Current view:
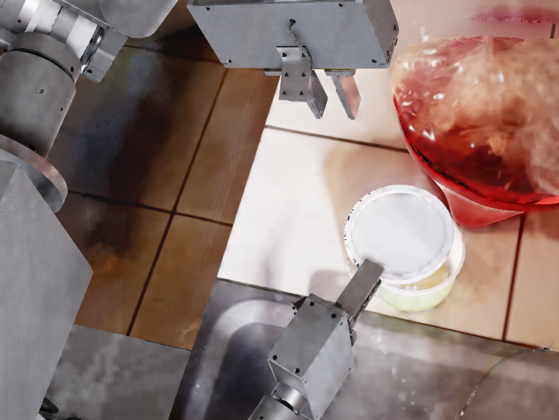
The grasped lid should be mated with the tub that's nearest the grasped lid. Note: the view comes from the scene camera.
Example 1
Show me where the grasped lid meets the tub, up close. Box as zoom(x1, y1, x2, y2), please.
zoom(290, 90, 530, 330)
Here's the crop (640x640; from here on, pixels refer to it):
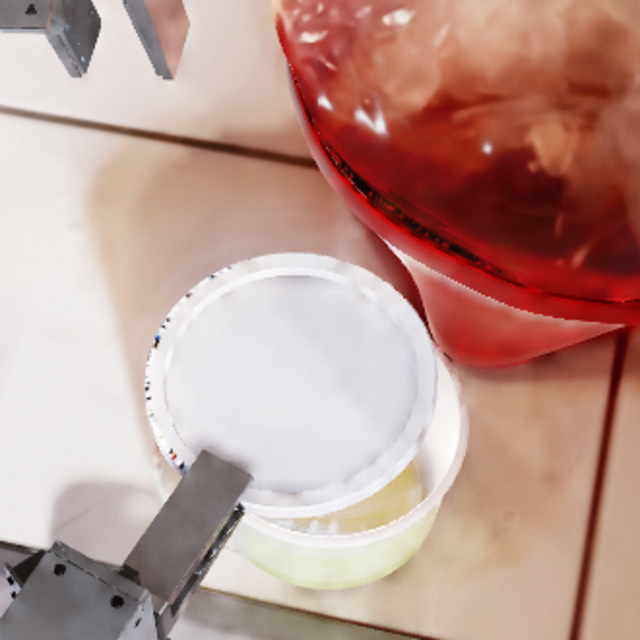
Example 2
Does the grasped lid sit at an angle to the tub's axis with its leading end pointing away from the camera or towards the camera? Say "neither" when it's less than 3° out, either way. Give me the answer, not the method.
neither
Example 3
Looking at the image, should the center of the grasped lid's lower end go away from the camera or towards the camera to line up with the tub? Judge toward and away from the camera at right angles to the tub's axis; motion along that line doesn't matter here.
Towards
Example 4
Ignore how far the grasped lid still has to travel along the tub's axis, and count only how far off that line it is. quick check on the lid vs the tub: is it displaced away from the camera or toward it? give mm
away from the camera, 7.2 mm
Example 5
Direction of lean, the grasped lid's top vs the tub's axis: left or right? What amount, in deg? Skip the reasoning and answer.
0°
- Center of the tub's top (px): (326, 417)
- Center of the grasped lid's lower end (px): (290, 385)
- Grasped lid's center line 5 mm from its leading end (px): (290, 380)
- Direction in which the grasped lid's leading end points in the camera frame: [0.13, 0.49, 0.86]
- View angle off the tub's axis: 27°
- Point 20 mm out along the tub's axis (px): (325, 397)
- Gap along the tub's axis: 17.2 mm
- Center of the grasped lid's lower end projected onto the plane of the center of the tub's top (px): (291, 403)
